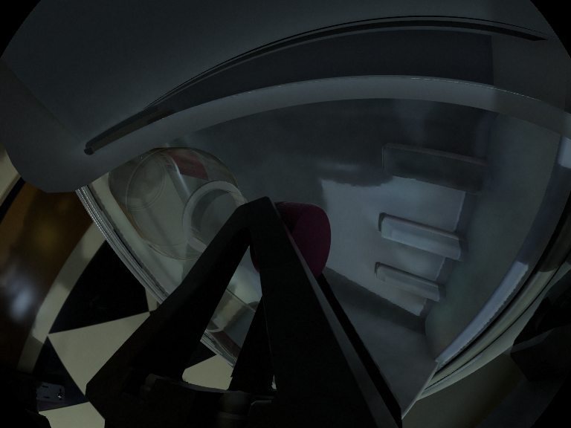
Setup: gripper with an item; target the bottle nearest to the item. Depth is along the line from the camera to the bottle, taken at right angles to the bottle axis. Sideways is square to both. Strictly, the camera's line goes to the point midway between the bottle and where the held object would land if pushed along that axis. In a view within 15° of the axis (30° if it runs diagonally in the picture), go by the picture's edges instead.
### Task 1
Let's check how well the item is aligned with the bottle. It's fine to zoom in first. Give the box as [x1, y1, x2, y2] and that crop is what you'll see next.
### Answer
[200, 170, 380, 350]
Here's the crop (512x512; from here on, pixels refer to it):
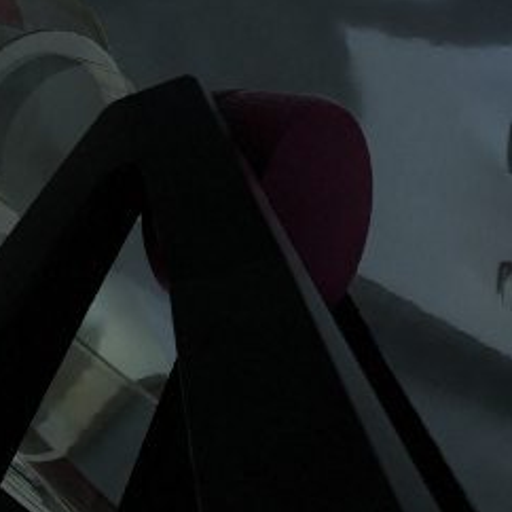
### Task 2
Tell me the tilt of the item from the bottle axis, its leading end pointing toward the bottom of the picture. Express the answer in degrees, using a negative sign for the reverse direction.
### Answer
9.3
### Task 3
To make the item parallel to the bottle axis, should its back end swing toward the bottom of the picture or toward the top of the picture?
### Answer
down
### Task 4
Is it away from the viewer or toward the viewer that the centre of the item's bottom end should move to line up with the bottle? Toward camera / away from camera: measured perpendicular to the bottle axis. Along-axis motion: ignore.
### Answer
toward
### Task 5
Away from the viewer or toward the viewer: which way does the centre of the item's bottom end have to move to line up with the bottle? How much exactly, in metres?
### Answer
toward, 0.0131 m
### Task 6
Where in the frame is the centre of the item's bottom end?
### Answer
(221, 200)
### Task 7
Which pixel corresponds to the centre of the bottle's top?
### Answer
(82, 154)
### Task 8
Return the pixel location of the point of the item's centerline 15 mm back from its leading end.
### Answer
(314, 218)
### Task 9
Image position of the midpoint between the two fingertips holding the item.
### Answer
(225, 175)
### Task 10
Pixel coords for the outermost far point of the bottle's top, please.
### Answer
(141, 180)
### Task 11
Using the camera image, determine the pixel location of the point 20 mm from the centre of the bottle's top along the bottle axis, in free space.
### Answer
(180, 200)
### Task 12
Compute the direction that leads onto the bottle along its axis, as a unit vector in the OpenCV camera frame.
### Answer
[-0.75, -0.24, 0.62]
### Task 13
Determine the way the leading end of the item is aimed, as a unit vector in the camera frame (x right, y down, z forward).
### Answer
[-0.79, -0.08, 0.61]
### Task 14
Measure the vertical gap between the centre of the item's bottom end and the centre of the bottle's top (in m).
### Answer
0.0153 m
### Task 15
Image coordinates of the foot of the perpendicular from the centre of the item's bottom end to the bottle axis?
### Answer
(154, 188)
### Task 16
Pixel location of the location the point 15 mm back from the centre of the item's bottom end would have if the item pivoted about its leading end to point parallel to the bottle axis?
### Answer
(309, 237)
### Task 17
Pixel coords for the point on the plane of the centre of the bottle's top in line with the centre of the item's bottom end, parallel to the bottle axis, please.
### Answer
(148, 168)
